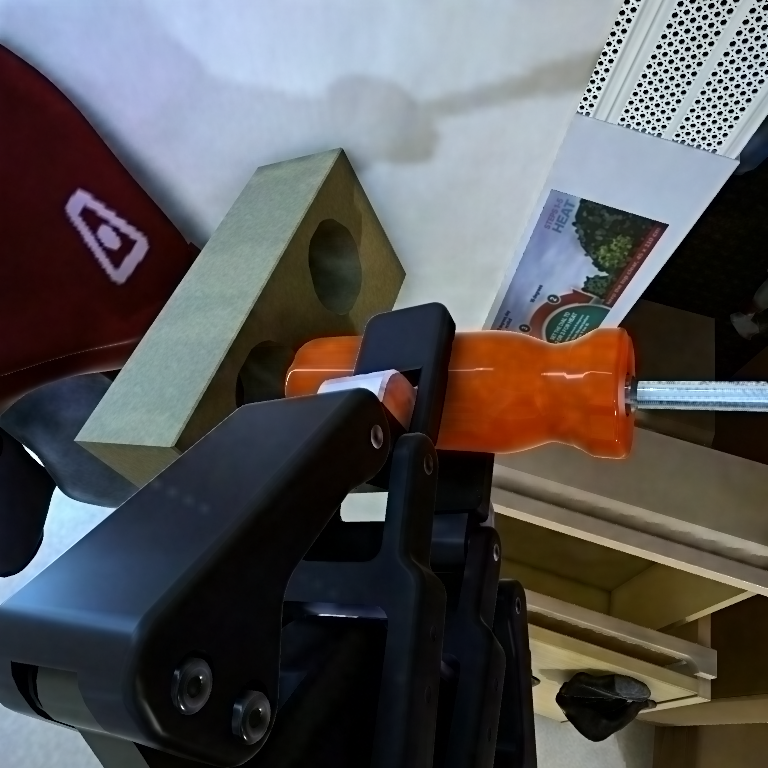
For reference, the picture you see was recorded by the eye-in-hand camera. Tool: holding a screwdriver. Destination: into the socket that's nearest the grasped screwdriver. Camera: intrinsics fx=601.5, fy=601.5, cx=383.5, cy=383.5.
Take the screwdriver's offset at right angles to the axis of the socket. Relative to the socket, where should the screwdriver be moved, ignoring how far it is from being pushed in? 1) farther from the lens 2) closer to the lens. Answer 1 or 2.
2
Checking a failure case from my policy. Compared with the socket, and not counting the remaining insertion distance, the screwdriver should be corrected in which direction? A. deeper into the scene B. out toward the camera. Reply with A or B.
B
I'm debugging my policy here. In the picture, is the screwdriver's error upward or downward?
Upward
